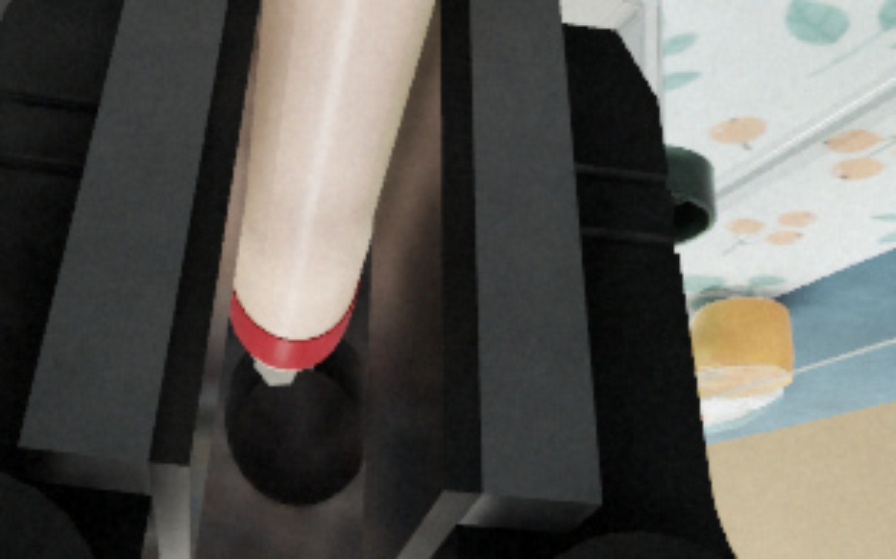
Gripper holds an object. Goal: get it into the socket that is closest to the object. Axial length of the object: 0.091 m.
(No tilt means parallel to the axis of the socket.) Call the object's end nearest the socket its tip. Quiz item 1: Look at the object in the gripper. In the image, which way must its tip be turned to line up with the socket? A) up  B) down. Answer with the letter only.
A
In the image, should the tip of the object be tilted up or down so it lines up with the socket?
up
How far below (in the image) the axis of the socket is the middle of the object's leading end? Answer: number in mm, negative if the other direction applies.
-4.8
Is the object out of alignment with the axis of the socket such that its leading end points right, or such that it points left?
left
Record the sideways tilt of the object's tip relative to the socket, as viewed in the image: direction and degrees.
Left, 4°
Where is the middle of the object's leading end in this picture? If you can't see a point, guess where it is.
(279, 357)
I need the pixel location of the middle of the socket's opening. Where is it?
(300, 411)
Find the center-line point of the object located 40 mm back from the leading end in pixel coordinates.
(326, 96)
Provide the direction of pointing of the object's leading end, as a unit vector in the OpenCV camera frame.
[-0.13, 0.45, 0.88]
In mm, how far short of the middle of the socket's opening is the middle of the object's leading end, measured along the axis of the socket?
Hard to tell when looking along the axis: probably 0 to 8 mm. A side view would help.
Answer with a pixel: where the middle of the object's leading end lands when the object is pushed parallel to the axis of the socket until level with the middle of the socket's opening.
(279, 367)
